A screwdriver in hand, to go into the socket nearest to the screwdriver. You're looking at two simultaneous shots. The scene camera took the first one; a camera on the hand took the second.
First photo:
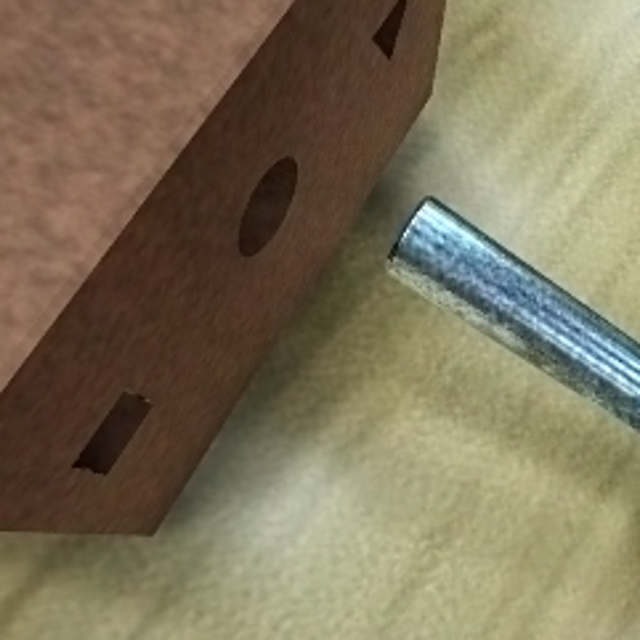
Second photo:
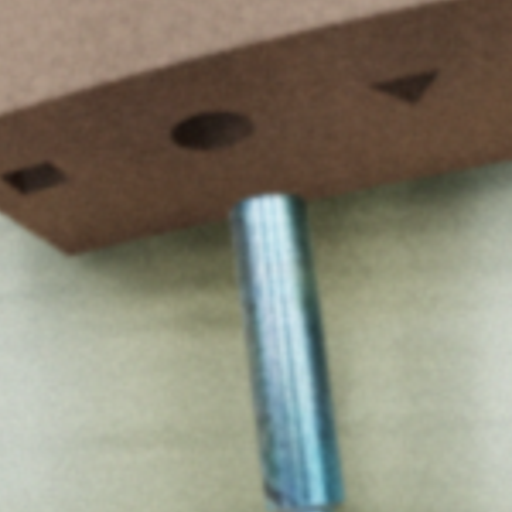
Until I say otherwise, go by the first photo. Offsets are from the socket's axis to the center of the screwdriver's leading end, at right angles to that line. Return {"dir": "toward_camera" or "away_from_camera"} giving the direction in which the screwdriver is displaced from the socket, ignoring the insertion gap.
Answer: {"dir": "away_from_camera"}
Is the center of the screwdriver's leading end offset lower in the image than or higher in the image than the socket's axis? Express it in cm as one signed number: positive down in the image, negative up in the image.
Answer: -0.52
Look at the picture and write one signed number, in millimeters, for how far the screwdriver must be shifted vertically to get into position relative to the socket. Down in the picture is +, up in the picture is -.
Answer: +5.2 mm
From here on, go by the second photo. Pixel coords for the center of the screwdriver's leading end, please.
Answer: (268, 204)
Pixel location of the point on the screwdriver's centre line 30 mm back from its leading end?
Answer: (296, 428)
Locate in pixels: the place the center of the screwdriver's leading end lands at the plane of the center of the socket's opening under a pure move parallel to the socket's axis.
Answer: (259, 124)
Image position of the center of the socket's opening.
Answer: (212, 131)
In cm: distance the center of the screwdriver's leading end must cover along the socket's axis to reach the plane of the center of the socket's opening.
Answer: 1.18 cm
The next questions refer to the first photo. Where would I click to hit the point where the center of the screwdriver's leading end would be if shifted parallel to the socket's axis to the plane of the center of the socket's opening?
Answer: (300, 169)
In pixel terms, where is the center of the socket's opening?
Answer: (269, 208)
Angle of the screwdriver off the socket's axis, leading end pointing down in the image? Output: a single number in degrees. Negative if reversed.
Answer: -3
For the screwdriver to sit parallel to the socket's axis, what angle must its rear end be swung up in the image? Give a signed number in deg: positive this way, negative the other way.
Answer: 3
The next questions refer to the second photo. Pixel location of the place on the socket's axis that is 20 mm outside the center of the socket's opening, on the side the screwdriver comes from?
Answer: (226, 268)
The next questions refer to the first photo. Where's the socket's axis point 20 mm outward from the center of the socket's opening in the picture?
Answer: (448, 309)
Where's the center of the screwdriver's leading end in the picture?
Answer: (404, 231)
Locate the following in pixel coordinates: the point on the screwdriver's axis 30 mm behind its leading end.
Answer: (613, 371)
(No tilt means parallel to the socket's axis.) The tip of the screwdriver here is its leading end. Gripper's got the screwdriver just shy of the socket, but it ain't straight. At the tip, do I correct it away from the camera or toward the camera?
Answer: Away
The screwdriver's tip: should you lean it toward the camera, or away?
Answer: away
